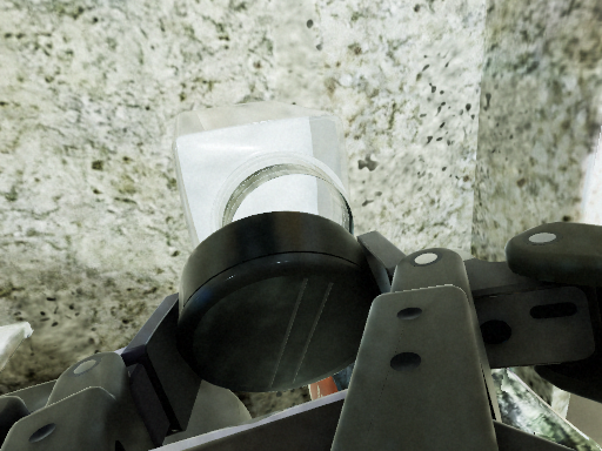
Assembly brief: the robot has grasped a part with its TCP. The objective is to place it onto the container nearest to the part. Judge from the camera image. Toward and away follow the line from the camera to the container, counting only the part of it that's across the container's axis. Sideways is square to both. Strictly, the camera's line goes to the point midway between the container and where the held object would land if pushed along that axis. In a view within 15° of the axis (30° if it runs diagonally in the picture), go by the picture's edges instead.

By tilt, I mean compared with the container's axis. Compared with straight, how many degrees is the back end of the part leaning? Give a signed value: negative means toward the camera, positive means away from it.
+14.6°
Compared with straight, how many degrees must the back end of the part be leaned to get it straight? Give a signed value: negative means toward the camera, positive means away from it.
-14.6°
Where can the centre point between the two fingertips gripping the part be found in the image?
(279, 287)
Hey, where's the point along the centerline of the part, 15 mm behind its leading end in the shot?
(283, 324)
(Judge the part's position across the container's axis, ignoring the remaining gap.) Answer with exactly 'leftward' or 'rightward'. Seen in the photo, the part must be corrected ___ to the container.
rightward
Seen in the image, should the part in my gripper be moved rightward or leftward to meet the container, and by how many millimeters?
Rightward, 13 mm
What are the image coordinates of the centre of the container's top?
(294, 237)
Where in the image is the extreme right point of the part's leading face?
(361, 249)
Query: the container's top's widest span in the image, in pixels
137 px
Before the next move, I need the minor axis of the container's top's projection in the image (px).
122 px
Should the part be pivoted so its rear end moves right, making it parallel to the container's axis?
Yes
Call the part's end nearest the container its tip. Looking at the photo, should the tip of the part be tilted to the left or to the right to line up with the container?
To the left.
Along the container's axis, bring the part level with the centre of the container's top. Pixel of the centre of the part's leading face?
(261, 253)
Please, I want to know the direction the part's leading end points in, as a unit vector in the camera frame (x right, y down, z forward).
[-0.18, -0.62, 0.76]
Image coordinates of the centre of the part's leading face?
(275, 283)
